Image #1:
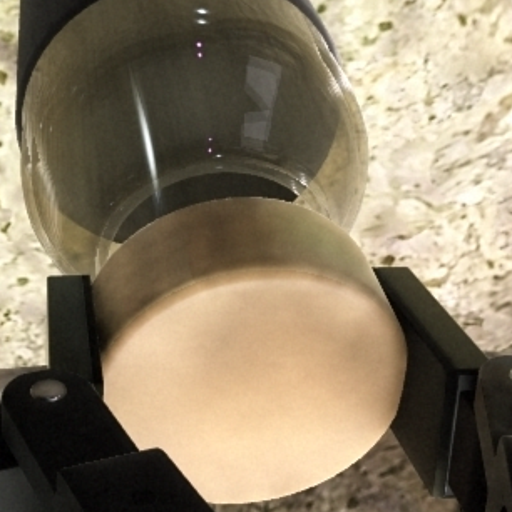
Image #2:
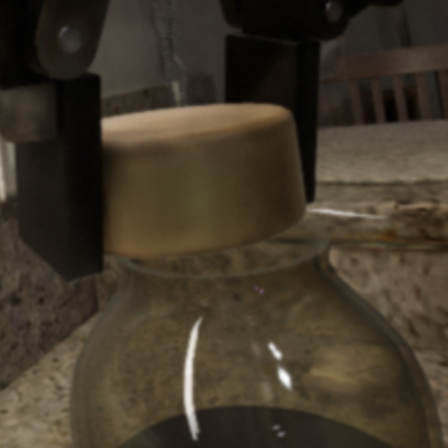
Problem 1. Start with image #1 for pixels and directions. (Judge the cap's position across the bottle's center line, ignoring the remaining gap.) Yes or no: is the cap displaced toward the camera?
No
